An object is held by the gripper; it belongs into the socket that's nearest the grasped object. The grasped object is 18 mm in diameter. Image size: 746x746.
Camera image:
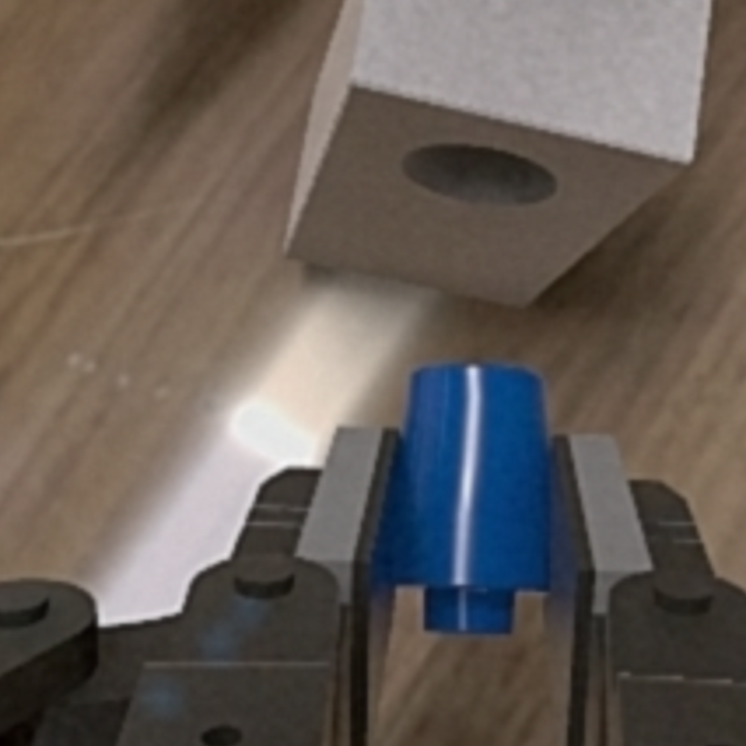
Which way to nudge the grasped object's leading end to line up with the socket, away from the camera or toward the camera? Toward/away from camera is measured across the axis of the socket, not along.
away
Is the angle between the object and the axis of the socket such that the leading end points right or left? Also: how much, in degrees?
6° left
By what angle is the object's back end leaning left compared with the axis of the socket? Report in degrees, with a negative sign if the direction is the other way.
-6
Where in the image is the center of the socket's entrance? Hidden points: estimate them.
(479, 176)
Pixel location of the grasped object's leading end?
(478, 376)
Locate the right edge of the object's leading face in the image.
(546, 379)
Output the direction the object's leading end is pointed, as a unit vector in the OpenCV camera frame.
[0.04, -0.97, 0.22]
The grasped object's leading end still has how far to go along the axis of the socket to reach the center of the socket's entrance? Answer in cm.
2.85 cm
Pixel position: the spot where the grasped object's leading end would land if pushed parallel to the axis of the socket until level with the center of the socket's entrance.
(513, 142)
